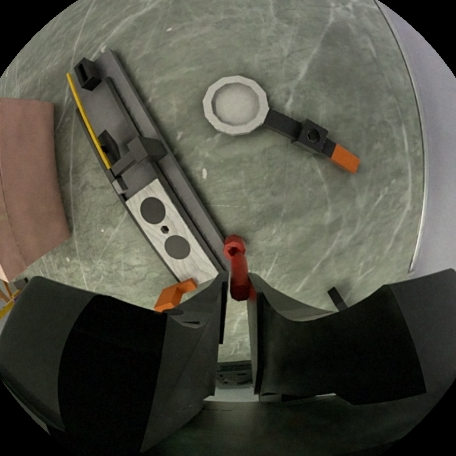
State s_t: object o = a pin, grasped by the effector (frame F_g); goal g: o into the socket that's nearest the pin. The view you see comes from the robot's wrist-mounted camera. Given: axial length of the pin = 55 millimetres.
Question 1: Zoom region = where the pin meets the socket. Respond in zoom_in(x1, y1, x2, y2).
zoom_in(220, 200, 320, 300)
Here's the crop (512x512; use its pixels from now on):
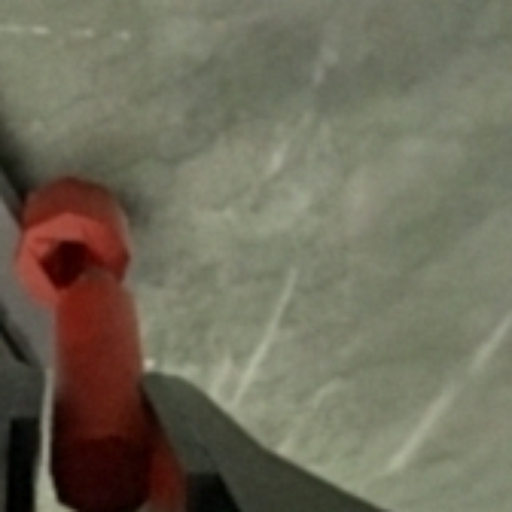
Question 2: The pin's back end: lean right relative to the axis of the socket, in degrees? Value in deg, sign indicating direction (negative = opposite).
0.2
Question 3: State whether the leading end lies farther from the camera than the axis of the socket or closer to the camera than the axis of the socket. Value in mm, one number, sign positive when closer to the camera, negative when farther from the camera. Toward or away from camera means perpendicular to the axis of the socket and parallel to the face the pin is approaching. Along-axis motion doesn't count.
-1.7
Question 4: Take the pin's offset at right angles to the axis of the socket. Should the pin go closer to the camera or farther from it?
Closer
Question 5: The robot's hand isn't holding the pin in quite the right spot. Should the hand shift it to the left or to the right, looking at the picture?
It should shift it to the left.
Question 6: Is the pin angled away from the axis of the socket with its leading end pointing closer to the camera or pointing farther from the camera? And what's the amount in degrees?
4.0° farther
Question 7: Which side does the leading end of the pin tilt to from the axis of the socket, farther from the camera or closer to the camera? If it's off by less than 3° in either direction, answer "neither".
Farther
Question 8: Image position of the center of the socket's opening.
[72, 264]
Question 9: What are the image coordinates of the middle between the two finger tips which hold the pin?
[103, 355]
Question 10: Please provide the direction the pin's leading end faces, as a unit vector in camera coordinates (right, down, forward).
[0.03, -0.29, 0.96]
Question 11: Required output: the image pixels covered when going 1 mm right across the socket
6.1
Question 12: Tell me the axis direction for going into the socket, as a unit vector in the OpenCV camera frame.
[0.04, -0.36, 0.93]
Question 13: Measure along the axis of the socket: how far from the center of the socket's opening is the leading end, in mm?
1.2 mm
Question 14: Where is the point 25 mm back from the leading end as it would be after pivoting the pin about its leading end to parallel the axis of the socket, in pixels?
[98, 362]
